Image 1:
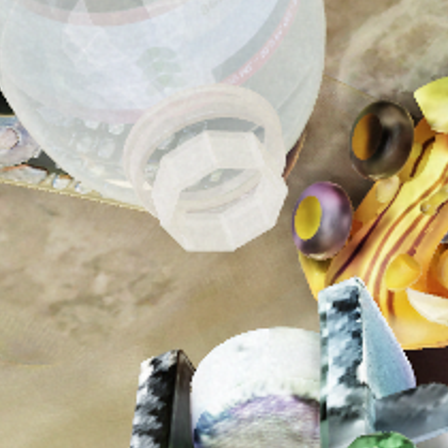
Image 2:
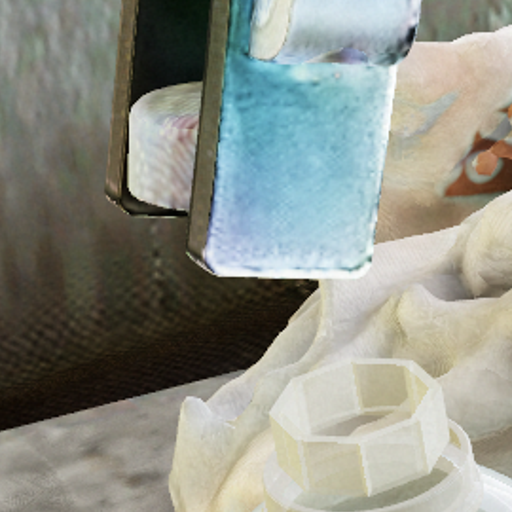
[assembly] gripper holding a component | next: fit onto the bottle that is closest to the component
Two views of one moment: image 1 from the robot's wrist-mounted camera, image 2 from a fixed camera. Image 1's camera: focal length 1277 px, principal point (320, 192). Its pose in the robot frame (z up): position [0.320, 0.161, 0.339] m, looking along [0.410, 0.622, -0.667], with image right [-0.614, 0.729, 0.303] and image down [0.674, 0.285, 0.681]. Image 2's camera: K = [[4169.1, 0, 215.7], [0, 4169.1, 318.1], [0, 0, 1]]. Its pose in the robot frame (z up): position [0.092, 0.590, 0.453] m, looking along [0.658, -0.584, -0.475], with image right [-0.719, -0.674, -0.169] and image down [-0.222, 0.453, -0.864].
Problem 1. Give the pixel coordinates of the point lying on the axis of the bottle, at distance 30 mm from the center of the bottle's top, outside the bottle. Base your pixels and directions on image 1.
(275, 346)
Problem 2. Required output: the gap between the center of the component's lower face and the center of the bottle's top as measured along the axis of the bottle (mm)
31.2 mm
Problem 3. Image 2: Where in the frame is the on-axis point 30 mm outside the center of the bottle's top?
(317, 187)
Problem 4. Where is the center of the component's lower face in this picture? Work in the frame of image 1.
(278, 389)
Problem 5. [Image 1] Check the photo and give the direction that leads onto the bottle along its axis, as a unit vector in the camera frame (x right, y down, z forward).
[-0.30, -0.68, 0.67]
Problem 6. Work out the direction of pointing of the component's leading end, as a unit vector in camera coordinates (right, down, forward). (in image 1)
[-0.06, -0.61, 0.79]
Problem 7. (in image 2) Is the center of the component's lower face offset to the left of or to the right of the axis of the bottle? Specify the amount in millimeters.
left, 9.2 mm
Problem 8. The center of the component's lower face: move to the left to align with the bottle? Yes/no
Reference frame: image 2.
no
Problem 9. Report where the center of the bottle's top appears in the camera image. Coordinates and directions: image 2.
(355, 399)
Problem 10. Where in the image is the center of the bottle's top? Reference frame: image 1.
(225, 207)
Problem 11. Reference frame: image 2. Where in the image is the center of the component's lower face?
(239, 187)
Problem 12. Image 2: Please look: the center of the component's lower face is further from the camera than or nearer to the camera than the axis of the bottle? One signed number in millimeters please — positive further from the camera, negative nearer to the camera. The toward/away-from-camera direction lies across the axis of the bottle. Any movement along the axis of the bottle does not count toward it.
1.3
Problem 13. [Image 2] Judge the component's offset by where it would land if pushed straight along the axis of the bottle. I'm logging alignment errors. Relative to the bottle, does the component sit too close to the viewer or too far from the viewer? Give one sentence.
It sits too far from the viewer.
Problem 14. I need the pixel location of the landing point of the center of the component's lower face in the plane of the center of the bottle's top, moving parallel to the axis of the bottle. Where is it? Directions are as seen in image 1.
(227, 245)
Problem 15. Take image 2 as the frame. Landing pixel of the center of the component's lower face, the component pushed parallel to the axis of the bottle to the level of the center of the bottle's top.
(281, 407)
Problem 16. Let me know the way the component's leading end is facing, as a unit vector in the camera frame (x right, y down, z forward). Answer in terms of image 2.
[0.02, 0.96, 0.26]
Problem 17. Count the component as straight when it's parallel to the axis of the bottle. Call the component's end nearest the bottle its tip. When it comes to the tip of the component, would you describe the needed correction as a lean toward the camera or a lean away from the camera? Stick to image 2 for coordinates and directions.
Away
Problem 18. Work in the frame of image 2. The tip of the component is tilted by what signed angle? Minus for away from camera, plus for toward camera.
+13°
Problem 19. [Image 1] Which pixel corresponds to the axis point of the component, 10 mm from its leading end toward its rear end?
(280, 439)
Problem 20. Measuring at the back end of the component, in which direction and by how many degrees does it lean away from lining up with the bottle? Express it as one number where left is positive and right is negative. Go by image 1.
+12°
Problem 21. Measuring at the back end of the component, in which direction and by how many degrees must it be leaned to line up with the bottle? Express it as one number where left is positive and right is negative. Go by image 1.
-12°
